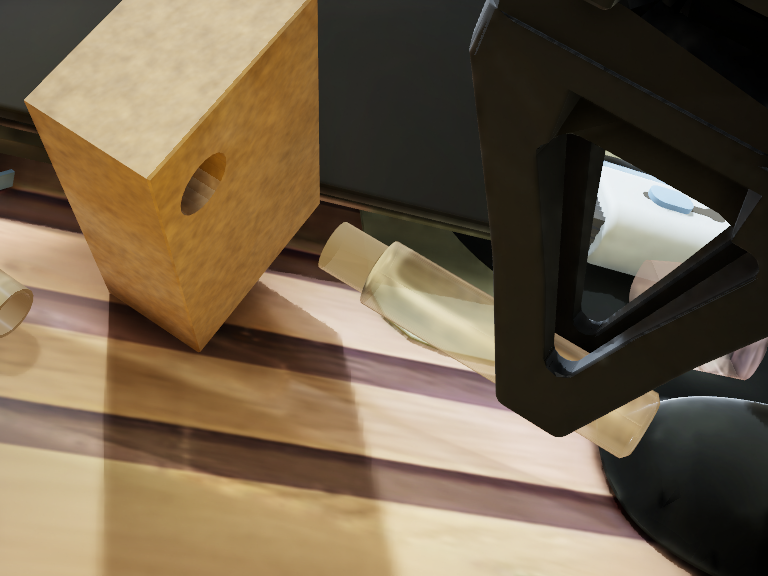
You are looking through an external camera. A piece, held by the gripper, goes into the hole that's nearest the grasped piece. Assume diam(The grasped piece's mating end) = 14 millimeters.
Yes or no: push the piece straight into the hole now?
No. Move the piece 4 mm down in the image and 1 mm away from the camera. Then push it straight in.
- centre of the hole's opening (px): [203, 184]
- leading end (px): [333, 245]
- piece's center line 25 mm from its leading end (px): [441, 309]
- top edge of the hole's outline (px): [223, 153]
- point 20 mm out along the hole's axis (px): [283, 235]
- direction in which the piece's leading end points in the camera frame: [-0.84, -0.50, 0.20]
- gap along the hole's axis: 30 mm
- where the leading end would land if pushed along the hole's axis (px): [212, 168]
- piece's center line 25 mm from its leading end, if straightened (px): [439, 312]
